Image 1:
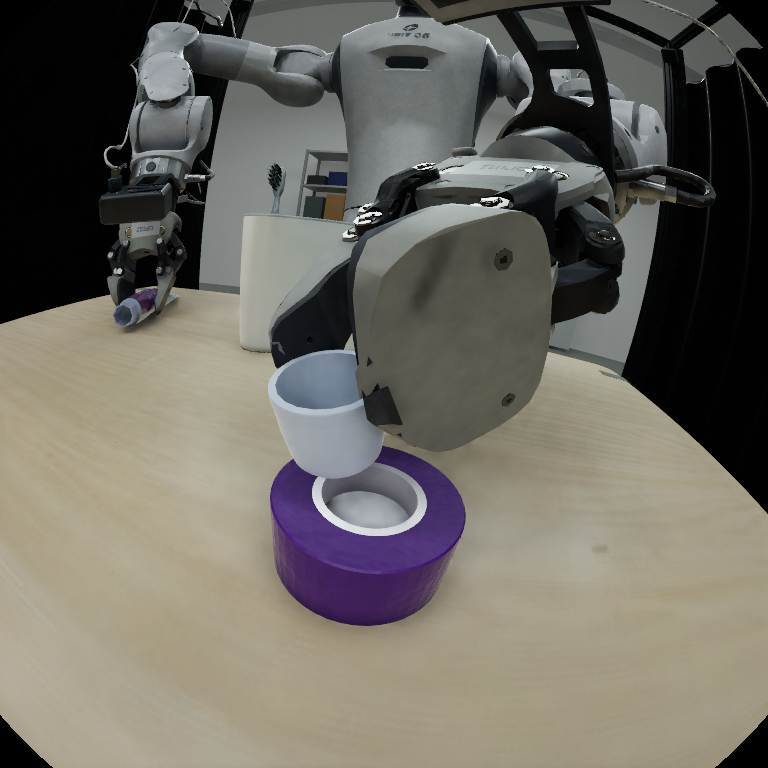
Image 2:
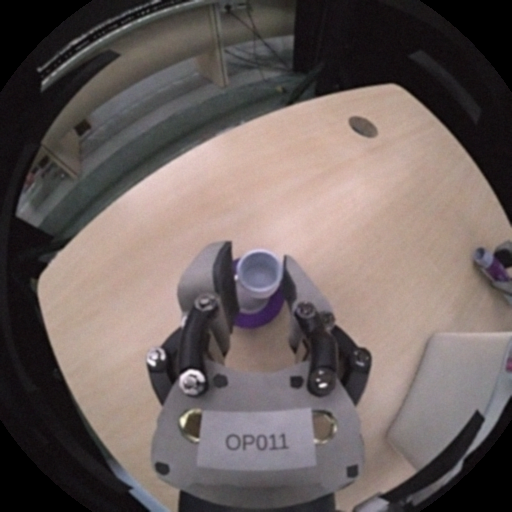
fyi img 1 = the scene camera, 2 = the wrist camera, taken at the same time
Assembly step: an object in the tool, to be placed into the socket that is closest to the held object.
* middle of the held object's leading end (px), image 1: [337, 447]
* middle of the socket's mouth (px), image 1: [370, 494]
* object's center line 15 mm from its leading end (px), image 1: [330, 403]
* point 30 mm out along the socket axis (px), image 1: [385, 402]
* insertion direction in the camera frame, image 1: [-0.15, 0.92, 0.37]
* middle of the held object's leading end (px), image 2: [260, 282]
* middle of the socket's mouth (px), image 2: [248, 292]
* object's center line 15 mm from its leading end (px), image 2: [260, 274]
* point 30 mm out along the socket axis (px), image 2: [246, 289]
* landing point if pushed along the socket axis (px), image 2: [260, 284]
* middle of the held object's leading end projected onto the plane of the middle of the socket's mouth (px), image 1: [333, 485]
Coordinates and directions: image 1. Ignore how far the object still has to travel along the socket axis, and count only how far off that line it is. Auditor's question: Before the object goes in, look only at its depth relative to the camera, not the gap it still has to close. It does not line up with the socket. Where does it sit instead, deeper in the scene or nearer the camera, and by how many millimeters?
Deeper in the scene, 1.7 mm
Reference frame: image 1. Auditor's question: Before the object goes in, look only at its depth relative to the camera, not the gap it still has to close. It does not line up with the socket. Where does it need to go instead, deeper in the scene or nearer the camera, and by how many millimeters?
Nearer the camera, 1.7 mm
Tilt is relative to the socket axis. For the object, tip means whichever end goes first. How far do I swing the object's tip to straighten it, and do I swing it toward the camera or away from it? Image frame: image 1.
11°, toward the camera
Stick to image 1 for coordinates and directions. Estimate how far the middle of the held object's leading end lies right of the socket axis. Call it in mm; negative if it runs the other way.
-11.0
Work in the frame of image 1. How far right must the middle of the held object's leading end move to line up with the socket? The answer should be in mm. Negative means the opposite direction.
11.0
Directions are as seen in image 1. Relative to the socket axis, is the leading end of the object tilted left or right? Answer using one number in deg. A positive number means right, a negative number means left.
10
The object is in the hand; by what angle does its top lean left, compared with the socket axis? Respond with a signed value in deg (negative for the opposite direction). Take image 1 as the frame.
10
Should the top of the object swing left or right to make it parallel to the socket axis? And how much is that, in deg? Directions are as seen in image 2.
0°
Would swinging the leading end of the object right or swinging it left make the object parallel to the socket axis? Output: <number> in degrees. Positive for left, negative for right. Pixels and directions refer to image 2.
0
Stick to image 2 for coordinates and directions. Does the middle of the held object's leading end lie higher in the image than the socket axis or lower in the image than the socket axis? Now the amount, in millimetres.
6.3 mm higher
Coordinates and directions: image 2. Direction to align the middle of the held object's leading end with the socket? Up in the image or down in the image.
down
